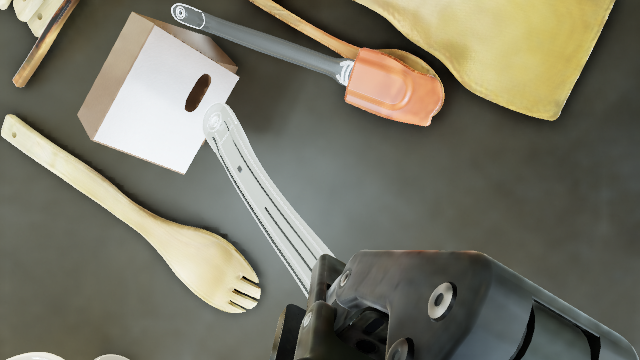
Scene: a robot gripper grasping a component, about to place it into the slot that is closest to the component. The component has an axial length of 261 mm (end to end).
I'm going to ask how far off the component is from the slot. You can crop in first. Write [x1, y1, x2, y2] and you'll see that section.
[140, 40, 310, 210]
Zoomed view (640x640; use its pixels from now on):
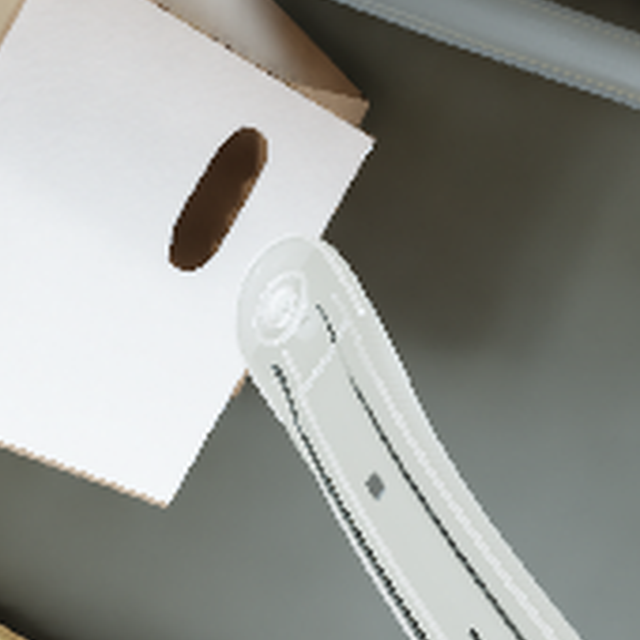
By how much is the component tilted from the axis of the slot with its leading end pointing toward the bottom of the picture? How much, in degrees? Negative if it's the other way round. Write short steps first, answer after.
Leading end at (261, 264)
50 mm back along its center line: (372, 436)
If it were straight, that would be at (400, 372)
The difference has a component of 58.5 px toward the bottom of the picture
At about 6.51 px/mm, that's 58.5 / 6.51 = 9.0 mm
Its tail end leans asin(9.0 / 50) = 10° that way, so its leading end points toward the top of the picture
=> -10
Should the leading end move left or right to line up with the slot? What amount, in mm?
Left, 3.5 mm
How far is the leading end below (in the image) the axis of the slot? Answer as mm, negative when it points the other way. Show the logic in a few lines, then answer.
Leading end at (261, 264), slot at (217, 199)
Gap along the axis ≈ 6.3 mm
Pushed straight in, it lands at (246, 252)
Its miss has a component of 57.6 px toward the bottom of the picture
Scale that way ≈ 6.01 px/mm
Offset = 57.6 / 6.01 = 9.6 mm
=> +9.6
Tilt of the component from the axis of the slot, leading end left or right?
Right
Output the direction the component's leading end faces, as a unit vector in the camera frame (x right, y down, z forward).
[-0.48, -0.59, 0.65]
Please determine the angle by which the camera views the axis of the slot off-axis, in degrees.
25 degrees
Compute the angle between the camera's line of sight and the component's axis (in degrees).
34 degrees
